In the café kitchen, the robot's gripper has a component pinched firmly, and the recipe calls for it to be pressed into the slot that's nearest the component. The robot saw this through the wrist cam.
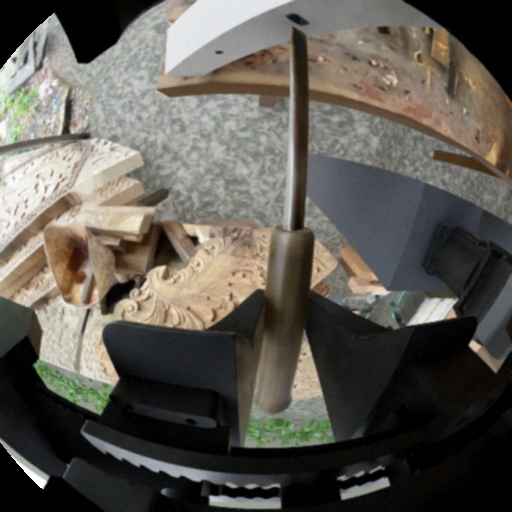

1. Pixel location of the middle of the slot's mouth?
[297, 19]
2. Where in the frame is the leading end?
[298, 30]
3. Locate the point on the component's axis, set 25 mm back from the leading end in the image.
[299, 74]
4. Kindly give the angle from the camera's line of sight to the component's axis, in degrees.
51
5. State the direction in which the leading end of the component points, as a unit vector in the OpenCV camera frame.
[0.03, -0.94, -0.35]
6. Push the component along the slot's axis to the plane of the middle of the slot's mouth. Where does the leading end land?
[298, 18]
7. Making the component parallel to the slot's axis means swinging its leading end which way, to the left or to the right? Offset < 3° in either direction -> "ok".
ok
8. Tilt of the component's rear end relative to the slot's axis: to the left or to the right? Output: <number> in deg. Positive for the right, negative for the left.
0
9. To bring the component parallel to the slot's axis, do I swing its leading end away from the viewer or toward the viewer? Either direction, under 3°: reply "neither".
toward
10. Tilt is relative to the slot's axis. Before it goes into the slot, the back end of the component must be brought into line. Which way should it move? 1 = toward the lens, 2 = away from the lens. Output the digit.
2
